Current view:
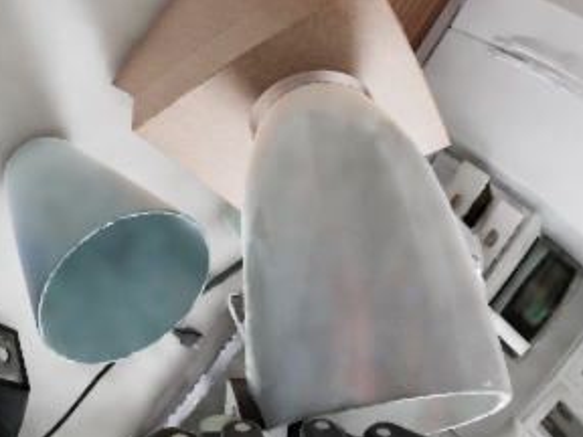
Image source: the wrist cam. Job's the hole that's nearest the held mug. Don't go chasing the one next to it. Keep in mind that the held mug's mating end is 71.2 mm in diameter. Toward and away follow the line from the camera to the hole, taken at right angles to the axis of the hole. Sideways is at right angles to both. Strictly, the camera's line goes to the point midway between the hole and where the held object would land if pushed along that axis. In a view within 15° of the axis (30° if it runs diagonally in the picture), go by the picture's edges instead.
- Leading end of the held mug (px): (318, 128)
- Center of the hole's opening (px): (313, 123)
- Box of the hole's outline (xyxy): [248, 70, 376, 167]
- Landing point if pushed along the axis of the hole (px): (312, 110)
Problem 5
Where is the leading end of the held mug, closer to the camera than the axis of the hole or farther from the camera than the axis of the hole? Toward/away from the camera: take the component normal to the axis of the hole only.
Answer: Closer
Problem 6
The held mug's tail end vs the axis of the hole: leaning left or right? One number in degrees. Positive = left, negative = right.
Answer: 1
